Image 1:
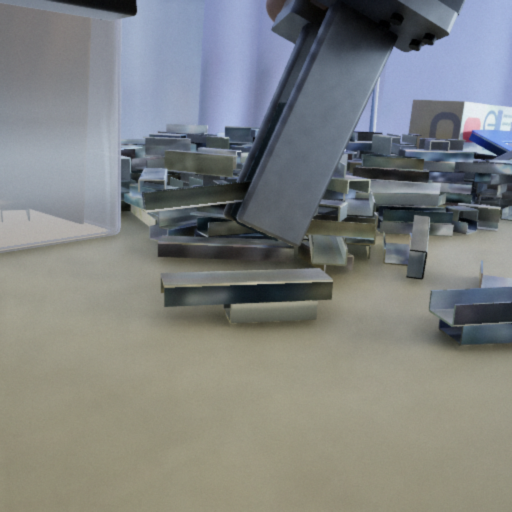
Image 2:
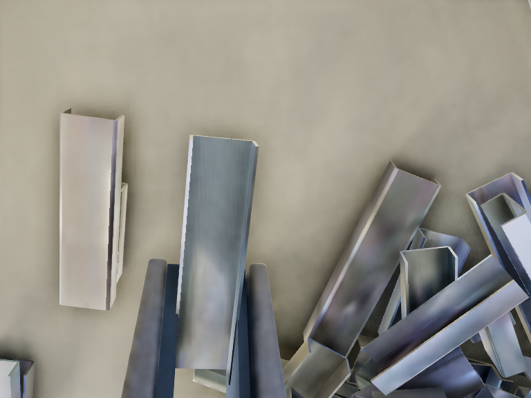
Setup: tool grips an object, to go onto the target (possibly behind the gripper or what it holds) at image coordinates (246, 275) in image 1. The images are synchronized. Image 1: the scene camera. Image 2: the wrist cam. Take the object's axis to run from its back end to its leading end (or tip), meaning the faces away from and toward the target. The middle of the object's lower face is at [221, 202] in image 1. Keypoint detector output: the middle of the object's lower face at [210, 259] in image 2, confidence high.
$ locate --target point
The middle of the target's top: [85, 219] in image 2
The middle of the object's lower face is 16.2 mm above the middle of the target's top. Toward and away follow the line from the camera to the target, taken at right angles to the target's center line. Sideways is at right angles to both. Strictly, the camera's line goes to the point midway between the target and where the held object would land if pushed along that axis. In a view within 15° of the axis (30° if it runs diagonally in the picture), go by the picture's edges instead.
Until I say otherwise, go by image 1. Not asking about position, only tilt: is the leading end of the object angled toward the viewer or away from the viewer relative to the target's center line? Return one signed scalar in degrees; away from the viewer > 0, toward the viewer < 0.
-5.7

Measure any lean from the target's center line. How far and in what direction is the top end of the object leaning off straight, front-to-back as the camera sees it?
5.7° away from the camera

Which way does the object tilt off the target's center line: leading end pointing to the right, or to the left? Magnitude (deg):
7.6 deg right

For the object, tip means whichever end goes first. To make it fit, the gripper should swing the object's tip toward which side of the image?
Left

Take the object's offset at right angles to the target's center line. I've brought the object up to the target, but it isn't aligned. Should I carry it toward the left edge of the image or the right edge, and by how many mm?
The right edge, 8.4 mm

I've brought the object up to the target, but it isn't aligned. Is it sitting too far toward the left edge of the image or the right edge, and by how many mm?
The left edge, 8.4 mm

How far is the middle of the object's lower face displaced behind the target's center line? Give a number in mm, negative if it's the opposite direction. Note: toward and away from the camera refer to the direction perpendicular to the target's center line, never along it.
29.5

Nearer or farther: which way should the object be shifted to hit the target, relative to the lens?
Nearer

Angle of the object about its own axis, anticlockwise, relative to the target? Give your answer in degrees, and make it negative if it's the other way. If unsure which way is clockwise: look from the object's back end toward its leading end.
1.0

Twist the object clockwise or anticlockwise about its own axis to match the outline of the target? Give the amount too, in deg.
1.0 deg clockwise
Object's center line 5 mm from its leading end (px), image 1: [219, 187]
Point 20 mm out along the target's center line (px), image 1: [249, 207]
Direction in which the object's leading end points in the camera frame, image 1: [0.10, 0.98, 0.16]
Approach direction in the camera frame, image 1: [-0.04, 0.97, 0.25]
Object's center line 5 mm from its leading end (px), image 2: [211, 269]
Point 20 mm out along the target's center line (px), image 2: [53, 259]
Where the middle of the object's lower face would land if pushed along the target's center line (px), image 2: [217, 227]
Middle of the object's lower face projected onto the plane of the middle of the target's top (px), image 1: [220, 250]

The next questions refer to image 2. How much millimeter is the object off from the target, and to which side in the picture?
27.9 mm to the right

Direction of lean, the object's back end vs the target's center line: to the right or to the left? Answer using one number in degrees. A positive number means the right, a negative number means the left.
4.5
